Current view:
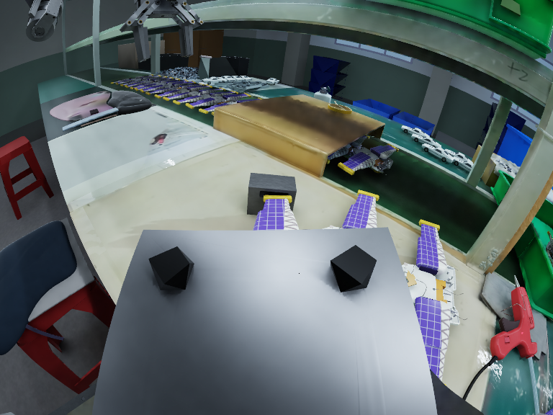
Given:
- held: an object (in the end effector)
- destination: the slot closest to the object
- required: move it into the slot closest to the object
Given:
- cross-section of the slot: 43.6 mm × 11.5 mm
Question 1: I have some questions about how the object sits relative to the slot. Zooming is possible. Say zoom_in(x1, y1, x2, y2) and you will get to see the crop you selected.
zoom_in(210, 170, 310, 270)
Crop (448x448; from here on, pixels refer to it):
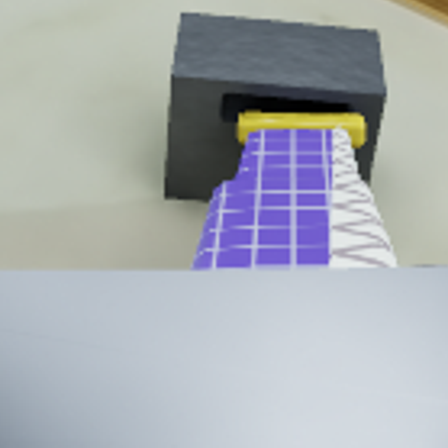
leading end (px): (301, 123)
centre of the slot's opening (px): (287, 112)
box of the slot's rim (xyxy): [219, 92, 355, 132]
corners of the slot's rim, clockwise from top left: (221, 92), (355, 104), (350, 132), (219, 120)
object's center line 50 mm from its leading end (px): (302, 189)
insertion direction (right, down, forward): [-0.01, -0.61, 0.79]
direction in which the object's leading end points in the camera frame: [0.00, -0.41, 0.91]
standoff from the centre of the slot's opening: 4 mm
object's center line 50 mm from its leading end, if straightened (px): (303, 223)
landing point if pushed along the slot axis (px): (301, 115)

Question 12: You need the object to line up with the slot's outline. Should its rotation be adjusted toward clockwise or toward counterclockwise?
It should be adjusted toward clockwise.

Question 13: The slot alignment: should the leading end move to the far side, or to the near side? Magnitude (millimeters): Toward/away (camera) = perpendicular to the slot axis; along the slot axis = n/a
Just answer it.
near side, 1 mm

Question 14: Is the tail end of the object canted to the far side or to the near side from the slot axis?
near side
